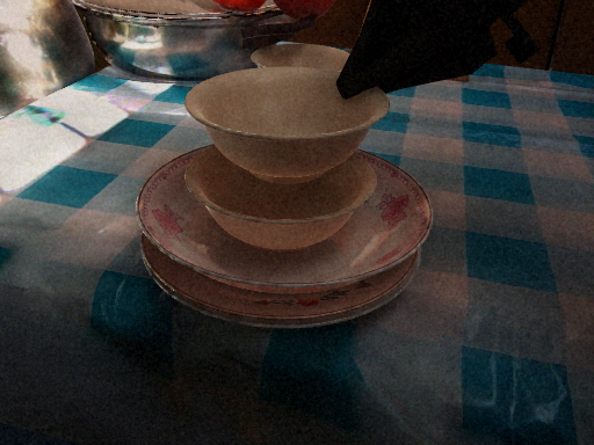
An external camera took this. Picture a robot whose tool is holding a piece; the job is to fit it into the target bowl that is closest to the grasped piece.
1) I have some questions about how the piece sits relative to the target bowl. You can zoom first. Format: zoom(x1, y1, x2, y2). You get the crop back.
zoom(160, 0, 510, 350)
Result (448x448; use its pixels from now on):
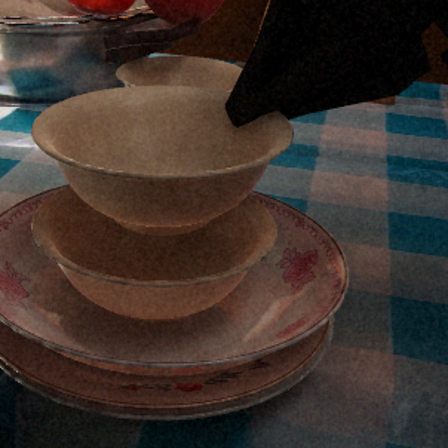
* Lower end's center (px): x=162, y=211
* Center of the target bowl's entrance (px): x=156, y=220
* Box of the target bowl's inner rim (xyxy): [42, 174, 268, 280]
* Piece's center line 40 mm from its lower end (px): x=162, y=130
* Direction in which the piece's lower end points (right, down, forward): [-0.01, 0.84, 0.54]
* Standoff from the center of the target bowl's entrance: 2.9 mm
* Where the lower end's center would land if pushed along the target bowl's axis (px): x=162, y=216
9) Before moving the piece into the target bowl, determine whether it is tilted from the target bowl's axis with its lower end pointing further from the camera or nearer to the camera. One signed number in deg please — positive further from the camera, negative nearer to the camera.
0
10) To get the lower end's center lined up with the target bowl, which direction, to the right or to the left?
Left
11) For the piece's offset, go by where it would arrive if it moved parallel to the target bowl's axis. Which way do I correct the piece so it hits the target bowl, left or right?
left
